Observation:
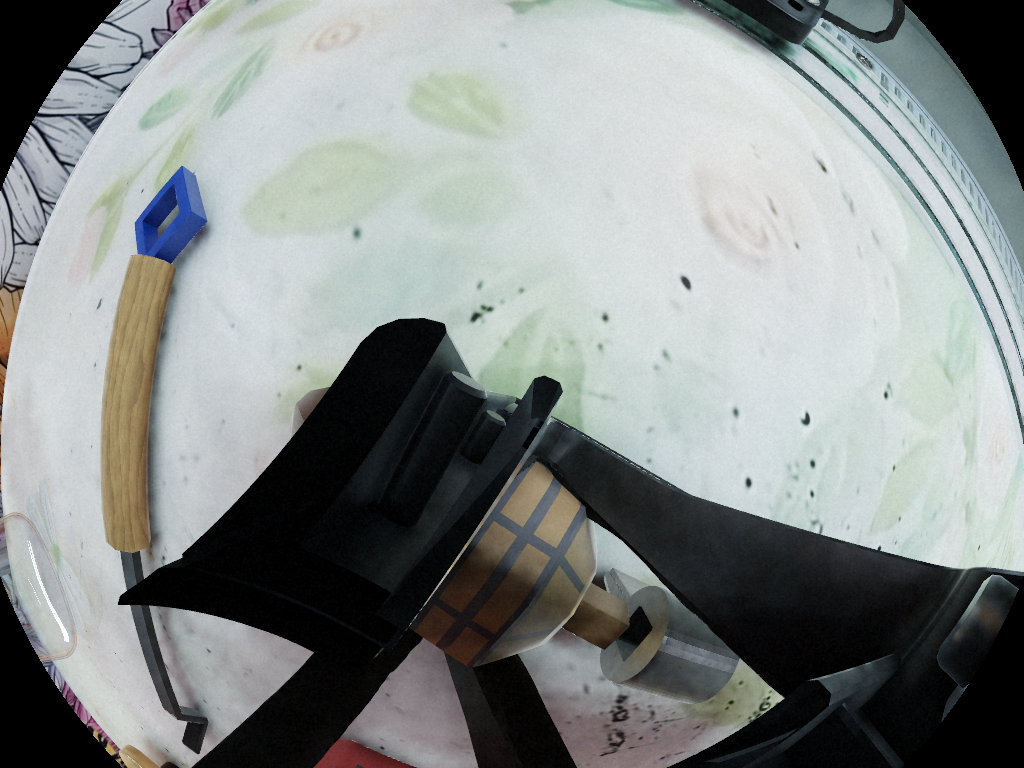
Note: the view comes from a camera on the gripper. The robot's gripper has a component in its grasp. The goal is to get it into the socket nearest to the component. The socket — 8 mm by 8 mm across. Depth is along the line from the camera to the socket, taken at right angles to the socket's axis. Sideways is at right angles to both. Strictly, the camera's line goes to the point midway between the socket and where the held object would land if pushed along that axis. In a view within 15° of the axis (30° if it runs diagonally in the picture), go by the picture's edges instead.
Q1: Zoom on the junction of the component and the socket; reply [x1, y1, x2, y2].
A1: [430, 470, 690, 730]
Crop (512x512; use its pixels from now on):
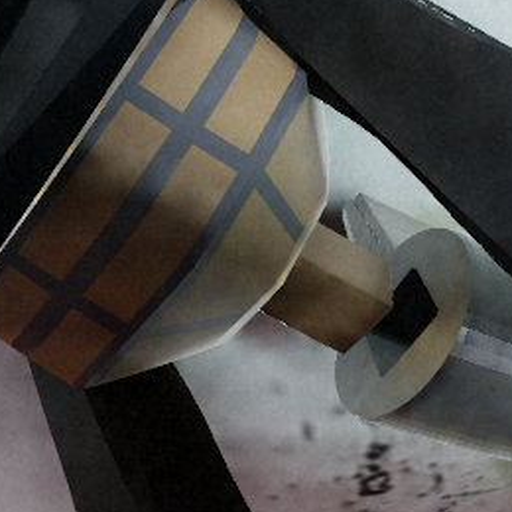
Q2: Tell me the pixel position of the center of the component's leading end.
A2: [369, 309]
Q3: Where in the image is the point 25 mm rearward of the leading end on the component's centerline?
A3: [130, 168]
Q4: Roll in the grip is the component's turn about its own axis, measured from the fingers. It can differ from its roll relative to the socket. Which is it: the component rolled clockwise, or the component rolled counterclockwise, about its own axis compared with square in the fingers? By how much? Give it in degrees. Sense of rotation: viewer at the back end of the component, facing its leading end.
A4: counterclockwise, 1°
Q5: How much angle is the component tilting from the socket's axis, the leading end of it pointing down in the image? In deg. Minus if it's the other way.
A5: 5
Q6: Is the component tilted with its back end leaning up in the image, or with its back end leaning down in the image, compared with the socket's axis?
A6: up
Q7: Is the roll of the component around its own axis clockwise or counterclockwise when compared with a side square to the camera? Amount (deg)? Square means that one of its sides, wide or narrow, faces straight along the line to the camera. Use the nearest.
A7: clockwise, 32°
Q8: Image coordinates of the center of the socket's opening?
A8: [398, 321]
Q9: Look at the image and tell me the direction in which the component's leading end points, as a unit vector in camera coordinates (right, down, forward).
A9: [0.83, 0.52, -0.19]
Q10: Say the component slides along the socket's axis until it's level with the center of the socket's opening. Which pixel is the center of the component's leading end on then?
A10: [386, 316]
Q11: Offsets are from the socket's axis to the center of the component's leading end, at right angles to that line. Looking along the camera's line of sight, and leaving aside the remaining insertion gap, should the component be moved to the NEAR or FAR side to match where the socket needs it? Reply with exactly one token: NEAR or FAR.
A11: NEAR
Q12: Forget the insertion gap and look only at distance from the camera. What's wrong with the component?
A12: Too far from the camera.
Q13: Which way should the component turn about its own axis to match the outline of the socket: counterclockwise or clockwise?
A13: counterclockwise
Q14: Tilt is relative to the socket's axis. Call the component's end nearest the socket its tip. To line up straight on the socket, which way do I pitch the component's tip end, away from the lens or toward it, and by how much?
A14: Away from the lens, 6°
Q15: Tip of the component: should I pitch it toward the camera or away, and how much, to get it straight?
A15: Away, 6°
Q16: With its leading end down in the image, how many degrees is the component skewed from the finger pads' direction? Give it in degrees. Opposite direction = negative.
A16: 1
